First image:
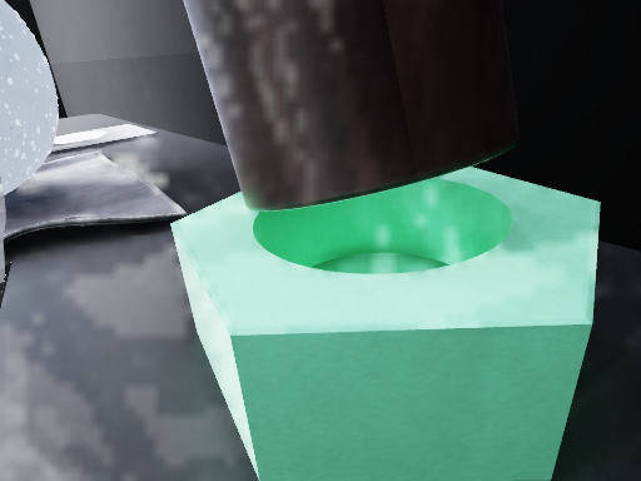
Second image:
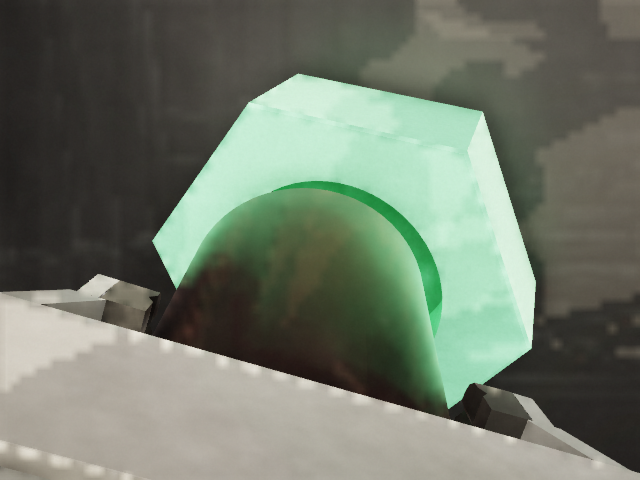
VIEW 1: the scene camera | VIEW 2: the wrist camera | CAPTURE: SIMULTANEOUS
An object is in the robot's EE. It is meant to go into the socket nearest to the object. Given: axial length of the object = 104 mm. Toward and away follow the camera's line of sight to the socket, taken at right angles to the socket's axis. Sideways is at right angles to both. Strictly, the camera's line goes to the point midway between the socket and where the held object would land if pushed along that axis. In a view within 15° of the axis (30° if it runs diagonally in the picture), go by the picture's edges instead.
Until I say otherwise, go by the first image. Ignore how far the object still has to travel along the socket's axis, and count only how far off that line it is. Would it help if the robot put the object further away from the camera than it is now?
Yes
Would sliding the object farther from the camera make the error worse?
No
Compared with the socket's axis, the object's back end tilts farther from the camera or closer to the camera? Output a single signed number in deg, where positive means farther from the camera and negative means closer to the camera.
10
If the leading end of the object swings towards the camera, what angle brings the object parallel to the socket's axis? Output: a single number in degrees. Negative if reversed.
-10
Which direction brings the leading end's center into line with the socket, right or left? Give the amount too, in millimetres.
0 mm
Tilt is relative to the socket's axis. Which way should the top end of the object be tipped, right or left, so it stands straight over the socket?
It should be tipped right.
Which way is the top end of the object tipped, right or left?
It's tipped left.
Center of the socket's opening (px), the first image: (378, 211)
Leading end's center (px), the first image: (376, 172)
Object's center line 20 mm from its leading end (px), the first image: (362, 108)
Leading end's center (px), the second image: (304, 302)
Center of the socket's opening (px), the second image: (328, 291)
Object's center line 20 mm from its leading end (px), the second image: (300, 333)
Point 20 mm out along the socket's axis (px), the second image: (310, 320)
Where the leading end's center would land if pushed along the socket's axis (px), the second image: (318, 281)
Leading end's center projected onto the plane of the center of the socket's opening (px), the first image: (377, 217)
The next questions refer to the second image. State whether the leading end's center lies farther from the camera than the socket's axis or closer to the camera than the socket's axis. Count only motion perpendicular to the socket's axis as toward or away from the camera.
Closer
